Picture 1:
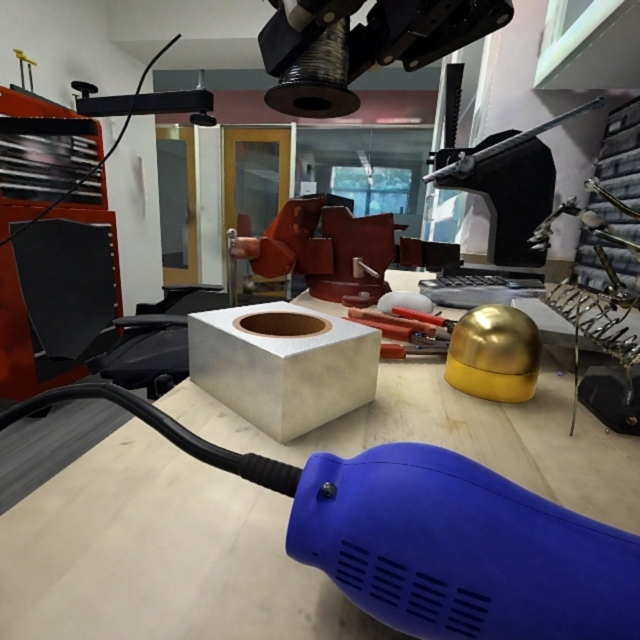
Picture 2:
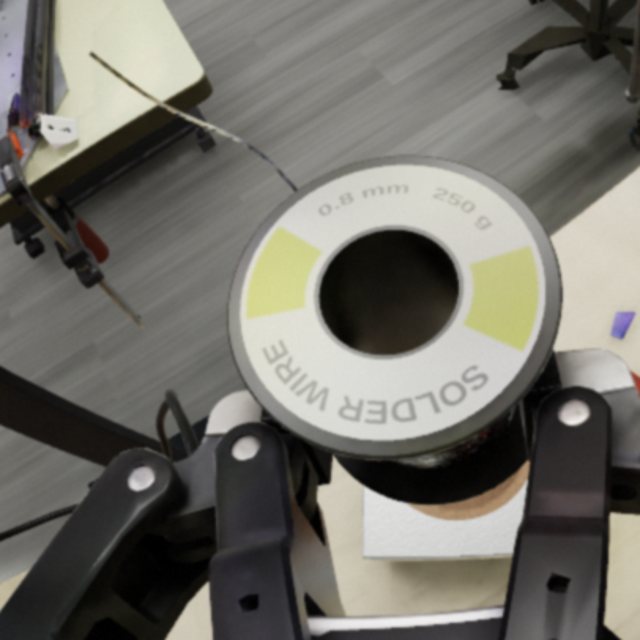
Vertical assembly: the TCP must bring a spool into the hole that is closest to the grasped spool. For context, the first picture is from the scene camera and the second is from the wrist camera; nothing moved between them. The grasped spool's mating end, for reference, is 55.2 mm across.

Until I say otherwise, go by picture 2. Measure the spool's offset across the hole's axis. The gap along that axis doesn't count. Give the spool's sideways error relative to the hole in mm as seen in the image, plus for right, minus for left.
+6.0 mm
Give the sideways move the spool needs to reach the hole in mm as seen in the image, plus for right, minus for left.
-6.0 mm
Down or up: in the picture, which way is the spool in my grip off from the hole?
down
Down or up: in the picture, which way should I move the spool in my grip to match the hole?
up
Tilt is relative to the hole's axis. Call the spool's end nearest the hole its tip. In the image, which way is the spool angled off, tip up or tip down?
Tip down
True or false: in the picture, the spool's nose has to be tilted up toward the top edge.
True
